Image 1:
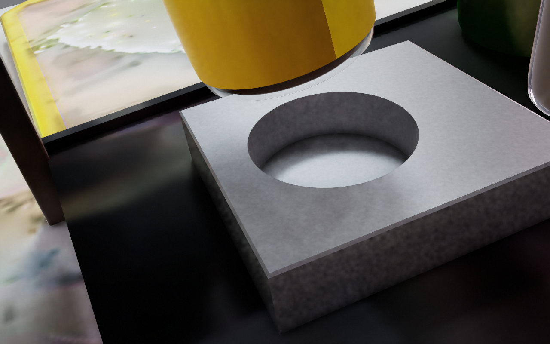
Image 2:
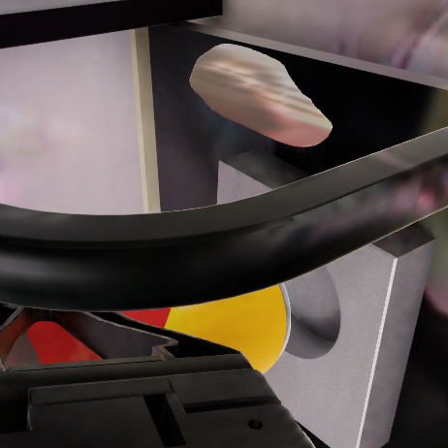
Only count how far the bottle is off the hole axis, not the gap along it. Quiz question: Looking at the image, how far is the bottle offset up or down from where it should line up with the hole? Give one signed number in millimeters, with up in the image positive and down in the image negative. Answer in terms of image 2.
+5 mm

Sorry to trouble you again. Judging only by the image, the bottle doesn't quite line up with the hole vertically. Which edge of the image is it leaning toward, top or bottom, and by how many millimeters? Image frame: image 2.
Top, 5 mm

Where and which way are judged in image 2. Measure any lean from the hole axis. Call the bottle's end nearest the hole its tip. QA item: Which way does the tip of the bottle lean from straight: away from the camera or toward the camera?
The tip leans 10° away from the camera.

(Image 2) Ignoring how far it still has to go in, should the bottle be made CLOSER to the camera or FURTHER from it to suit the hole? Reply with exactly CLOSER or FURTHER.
FURTHER

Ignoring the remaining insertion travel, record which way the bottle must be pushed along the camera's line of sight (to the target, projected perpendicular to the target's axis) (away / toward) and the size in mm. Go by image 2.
Away, 9 mm

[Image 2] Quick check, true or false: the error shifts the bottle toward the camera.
True

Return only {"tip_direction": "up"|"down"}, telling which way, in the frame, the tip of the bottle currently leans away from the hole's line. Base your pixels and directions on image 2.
{"tip_direction": "down"}
